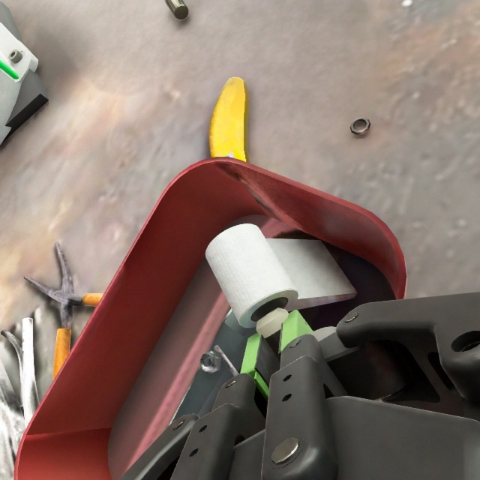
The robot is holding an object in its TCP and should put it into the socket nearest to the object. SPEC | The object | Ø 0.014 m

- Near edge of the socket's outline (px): [266, 303]

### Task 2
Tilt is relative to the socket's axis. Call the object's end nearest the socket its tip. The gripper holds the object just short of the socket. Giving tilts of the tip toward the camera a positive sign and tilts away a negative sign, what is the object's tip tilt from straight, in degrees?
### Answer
+23°

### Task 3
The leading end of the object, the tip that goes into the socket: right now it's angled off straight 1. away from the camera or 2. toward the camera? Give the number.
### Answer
2
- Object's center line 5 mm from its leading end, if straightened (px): [273, 325]
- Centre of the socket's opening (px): [269, 309]
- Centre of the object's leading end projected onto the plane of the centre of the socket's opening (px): [265, 309]
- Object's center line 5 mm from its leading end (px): [274, 325]
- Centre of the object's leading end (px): [267, 314]

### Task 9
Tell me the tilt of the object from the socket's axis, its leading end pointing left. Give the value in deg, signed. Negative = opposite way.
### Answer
4

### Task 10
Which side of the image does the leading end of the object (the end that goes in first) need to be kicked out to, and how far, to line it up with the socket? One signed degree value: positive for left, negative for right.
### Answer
-4°
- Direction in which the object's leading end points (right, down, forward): [-0.54, -0.83, 0.13]
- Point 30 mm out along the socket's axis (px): [307, 377]
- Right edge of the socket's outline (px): [285, 300]
